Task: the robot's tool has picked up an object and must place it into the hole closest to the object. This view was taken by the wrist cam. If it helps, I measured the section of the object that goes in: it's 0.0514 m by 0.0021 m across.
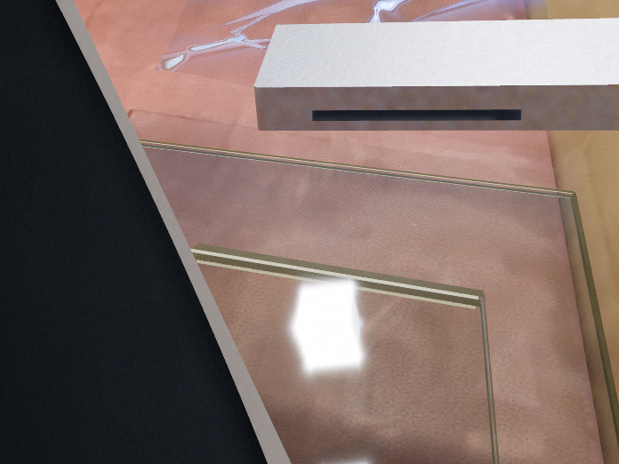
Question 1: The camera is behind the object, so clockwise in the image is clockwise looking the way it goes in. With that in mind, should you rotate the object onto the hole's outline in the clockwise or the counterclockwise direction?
Rotate it in the counterclockwise direction.
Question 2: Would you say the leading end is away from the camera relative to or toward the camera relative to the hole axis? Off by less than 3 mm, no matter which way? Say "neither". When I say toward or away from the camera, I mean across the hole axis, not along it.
Toward
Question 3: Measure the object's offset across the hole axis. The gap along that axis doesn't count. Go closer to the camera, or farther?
Farther.
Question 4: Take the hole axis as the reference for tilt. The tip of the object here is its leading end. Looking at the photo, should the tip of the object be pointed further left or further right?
It should be pointed further right.
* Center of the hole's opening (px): (414, 115)
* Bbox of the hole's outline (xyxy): [311, 109, 521, 120]
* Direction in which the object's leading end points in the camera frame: [0.12, -0.65, 0.75]
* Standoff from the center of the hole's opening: 91 mm
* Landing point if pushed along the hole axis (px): (375, 49)
